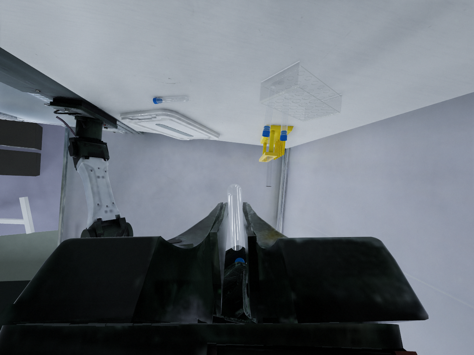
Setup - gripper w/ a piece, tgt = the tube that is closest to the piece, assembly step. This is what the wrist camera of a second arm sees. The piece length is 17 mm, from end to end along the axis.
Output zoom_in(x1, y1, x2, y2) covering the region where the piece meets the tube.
zoom_in(180, 200, 280, 300)
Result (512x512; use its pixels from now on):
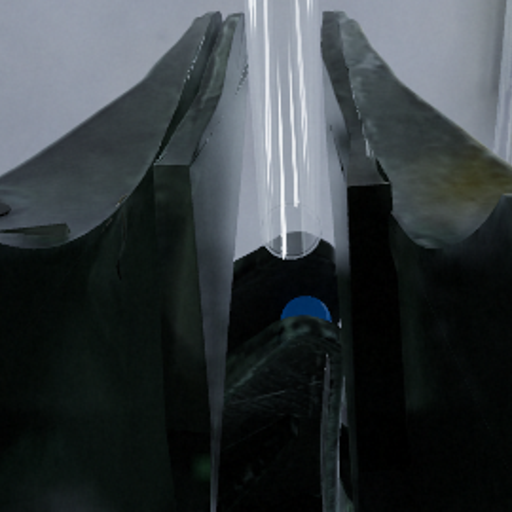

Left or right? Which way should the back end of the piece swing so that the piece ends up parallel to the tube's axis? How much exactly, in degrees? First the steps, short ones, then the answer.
Leading end at (305, 316)
10 mm back along its center line: (306, 339)
If it were straight, that would be at (306, 339)
The difference has a component of 0.0 px right
At about 4.45 px/mm, that's 0.0 / 4.45 = 0.0 mm
Its back end leans asin(0.0 / 10) = 0° that way
Final answer: 0 degrees

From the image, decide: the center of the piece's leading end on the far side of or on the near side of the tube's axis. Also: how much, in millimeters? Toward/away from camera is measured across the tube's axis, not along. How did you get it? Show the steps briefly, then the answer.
Leading end at (305, 316), tube at (290, 230)
Gap along the axis ≈ 33.3 mm
Pushed straight in, it lands at (303, 229)
Its miss has a component of 0.5 px to the far side
Scale that way ≈ 4.63 px/mm
Offset = 0.5 / 4.63 = 0.1 mm
Final answer: 0.1 mm to the far side

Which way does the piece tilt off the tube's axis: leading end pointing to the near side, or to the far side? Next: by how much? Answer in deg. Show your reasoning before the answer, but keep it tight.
Leading end at (305, 316)
10 mm back along its center line: (306, 339)
If it were straight, that would be at (306, 339)
The difference has a component of 0.0 px to the near side
At about 4.48 px/mm, that's 0.0 / 4.48 = 0.0 mm
Its back end leans asin(0.0 / 10) = 0° that way
Final answer: 0 degrees

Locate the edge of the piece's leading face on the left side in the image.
(280, 317)

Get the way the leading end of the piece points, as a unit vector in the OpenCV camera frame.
[-0.02, -0.81, -0.59]

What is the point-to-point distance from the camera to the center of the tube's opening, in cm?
18.6 cm

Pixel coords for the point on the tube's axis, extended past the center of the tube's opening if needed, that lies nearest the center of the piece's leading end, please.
(294, 317)
